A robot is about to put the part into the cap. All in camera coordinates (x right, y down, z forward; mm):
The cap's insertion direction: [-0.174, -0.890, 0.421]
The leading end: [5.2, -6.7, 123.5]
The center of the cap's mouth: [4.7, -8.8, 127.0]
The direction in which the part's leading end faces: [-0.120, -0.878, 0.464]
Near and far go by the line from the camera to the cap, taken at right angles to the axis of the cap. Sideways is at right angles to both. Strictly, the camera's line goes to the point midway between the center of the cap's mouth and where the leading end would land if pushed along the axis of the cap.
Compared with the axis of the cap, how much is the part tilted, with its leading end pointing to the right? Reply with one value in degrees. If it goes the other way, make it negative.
+3
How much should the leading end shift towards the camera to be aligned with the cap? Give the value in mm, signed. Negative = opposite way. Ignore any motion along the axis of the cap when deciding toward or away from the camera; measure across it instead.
-2
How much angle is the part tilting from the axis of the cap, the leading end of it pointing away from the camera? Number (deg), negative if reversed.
+3
